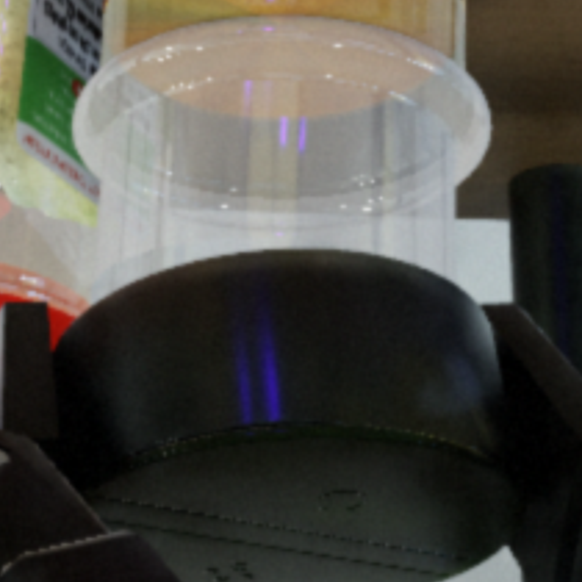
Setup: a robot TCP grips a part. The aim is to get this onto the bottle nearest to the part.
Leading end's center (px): (265, 370)
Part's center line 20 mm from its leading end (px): (280, 518)
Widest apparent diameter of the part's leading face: 444 px
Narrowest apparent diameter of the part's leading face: 212 px
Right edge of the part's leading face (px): (489, 355)
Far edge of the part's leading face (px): (267, 461)

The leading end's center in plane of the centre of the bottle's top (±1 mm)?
No
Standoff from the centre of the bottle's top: 29 mm
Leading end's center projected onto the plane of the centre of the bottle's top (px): (272, 161)

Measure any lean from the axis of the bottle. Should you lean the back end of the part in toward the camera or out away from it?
away

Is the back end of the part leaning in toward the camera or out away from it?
toward

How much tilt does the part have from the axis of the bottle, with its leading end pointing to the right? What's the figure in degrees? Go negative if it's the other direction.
-7

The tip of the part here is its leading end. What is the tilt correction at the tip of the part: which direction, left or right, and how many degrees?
Right, 7°
